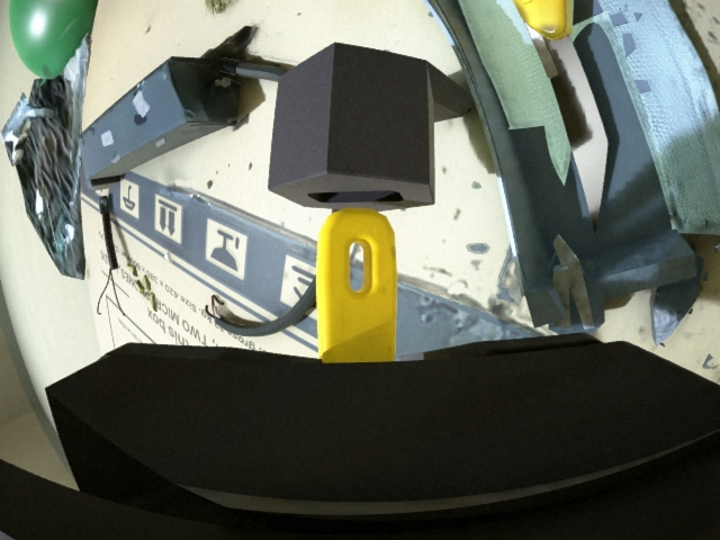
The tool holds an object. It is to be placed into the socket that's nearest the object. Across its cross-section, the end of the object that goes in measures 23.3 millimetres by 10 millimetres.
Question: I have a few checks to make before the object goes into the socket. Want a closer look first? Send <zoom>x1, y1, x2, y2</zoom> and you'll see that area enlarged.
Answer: <zoom>220, 130, 480, 390</zoom>
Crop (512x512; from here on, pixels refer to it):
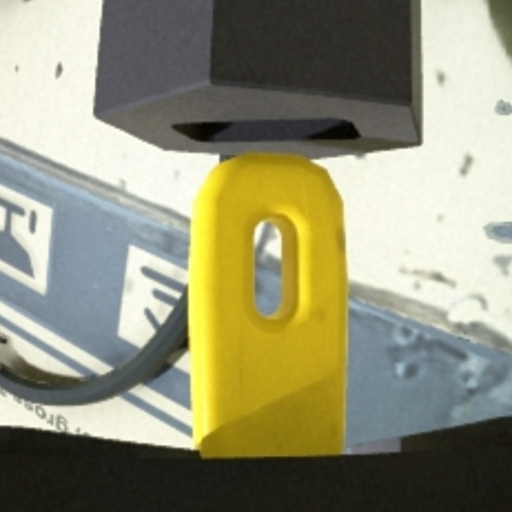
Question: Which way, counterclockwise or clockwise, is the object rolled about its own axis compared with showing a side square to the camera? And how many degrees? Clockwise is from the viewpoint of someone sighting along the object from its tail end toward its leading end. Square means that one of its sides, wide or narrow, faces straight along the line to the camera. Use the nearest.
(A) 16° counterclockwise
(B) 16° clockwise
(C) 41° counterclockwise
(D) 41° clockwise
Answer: B
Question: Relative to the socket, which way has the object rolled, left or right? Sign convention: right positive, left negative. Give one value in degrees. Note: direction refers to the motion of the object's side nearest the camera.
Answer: 31
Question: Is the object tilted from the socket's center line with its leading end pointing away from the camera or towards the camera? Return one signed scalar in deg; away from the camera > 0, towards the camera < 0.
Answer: 0
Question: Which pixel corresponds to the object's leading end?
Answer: (268, 156)
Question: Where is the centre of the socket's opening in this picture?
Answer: (267, 131)
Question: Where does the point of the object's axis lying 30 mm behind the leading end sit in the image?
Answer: (268, 349)
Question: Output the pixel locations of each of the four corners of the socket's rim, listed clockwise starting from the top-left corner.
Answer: (163, 124), (350, 117), (364, 139), (198, 143)
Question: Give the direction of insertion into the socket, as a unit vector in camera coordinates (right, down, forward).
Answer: [0.03, -1.00, 0.02]
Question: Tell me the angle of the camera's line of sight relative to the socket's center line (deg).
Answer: 78°
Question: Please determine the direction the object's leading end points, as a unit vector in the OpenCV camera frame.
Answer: [0.00, -1.00, 0.01]
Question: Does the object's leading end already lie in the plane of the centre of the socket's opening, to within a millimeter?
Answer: No
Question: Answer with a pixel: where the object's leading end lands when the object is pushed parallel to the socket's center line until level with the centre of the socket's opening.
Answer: (269, 131)
